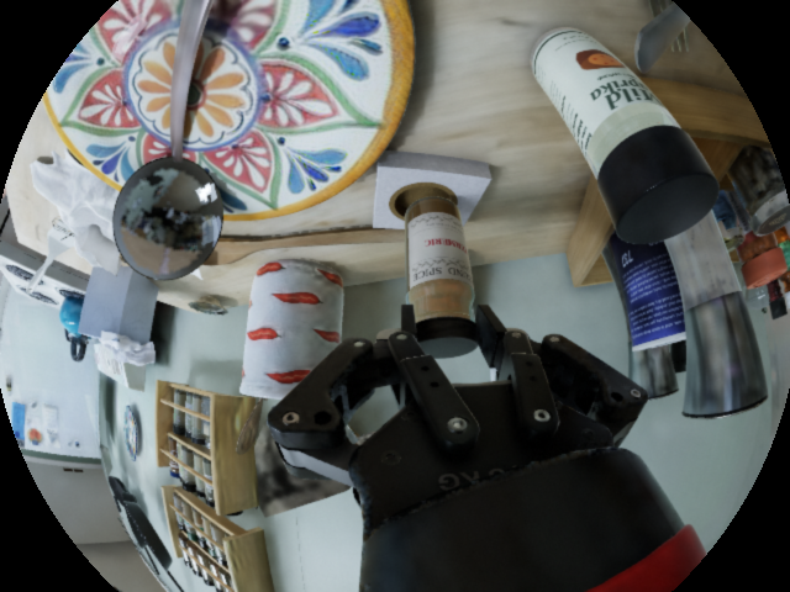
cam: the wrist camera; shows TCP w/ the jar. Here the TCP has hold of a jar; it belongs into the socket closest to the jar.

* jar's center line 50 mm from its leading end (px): (437, 265)
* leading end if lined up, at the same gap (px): (423, 211)
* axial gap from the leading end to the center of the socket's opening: 0.73 cm
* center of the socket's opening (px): (423, 204)
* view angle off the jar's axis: 45°
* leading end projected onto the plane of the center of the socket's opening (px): (431, 208)
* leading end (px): (432, 215)
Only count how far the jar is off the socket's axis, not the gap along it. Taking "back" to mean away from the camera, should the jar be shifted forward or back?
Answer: forward
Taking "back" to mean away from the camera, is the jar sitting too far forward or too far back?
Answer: too far back
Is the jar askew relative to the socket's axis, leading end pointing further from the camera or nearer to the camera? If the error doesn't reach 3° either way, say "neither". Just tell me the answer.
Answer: further
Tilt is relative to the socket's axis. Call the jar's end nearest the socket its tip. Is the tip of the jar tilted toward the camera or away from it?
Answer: away
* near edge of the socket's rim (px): (421, 186)
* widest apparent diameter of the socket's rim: 58 px
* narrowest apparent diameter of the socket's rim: 34 px
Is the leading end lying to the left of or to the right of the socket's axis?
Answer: right
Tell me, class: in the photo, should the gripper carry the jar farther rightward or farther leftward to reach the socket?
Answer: It should carry it farther leftward.
